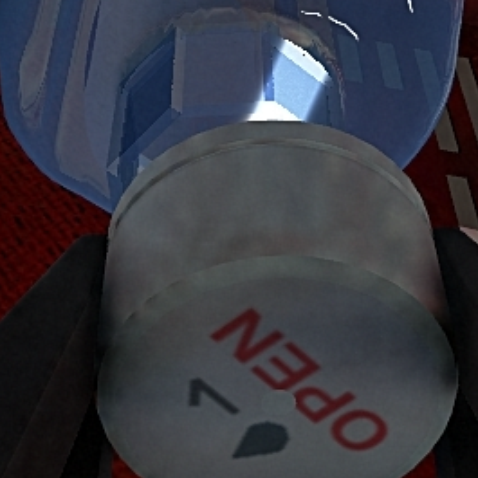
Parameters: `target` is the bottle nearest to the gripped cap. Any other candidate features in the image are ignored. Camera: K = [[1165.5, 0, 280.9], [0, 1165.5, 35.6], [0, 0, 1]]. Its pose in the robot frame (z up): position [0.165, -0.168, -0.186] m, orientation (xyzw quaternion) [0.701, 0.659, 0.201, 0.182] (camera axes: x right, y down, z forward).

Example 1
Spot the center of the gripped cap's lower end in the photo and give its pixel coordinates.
(269, 253)
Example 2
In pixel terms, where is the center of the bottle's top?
(230, 201)
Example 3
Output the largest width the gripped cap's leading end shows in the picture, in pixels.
324
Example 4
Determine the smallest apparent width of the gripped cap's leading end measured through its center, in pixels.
254
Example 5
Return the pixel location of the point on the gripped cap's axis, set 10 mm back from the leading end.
(273, 323)
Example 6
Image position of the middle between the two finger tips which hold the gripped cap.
(270, 279)
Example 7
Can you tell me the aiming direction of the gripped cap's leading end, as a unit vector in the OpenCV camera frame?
[-0.05, -0.48, 0.87]
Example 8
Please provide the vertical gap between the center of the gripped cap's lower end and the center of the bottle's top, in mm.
7.9
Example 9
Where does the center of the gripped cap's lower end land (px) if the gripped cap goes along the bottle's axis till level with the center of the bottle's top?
(267, 202)
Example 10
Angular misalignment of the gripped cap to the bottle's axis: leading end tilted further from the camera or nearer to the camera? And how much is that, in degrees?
2° further
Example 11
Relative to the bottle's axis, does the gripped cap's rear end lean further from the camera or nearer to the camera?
Nearer
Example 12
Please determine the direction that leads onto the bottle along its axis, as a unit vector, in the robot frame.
[0.00, 0.00, -1.00]
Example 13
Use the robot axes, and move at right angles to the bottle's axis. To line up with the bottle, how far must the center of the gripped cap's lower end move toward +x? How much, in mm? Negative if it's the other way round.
-0.4
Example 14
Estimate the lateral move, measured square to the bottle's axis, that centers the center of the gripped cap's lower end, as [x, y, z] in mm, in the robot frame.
[-0.4, -3.8, 0.0]
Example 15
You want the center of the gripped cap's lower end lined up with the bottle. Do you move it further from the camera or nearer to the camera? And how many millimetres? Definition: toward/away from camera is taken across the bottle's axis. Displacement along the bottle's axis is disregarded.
0.3 mm nearer
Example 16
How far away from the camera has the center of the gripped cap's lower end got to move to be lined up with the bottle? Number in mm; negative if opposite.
-0.3
